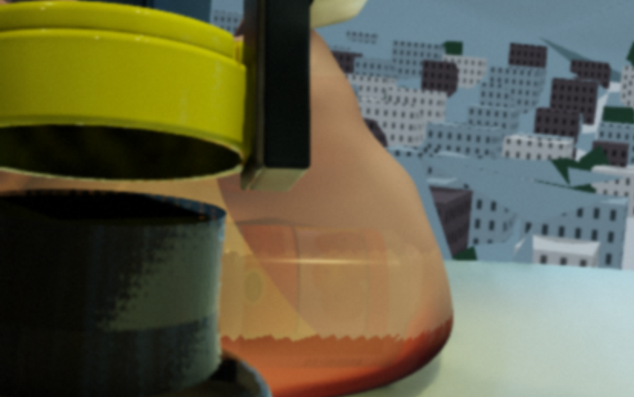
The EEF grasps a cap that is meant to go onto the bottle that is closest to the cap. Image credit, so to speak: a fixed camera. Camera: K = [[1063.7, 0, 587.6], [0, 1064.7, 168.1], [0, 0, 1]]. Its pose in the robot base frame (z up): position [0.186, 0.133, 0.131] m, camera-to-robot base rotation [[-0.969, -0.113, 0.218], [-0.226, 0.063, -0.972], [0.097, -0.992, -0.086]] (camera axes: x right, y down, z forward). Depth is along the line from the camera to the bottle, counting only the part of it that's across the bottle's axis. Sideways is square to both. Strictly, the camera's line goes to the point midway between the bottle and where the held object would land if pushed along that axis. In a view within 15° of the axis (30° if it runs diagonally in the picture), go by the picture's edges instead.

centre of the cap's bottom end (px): (105, 155)
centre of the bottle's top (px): (102, 204)
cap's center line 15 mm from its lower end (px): (111, 52)
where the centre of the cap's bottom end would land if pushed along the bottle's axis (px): (102, 203)
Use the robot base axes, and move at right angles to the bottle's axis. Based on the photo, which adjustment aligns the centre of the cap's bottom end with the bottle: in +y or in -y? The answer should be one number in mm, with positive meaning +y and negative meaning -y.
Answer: 0.7
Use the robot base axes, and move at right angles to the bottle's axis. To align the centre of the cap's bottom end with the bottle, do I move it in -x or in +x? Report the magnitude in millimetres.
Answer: -x, 0.5 mm
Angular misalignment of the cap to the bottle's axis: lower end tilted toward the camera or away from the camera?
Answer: toward
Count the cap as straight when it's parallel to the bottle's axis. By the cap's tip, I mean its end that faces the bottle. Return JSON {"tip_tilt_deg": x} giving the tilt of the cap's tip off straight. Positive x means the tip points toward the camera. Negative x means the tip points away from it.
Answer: {"tip_tilt_deg": 18}
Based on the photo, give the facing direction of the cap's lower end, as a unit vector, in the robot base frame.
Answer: [-0.18, 0.25, -0.95]
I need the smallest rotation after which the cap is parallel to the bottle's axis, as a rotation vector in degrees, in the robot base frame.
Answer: [-14, -11, 0]
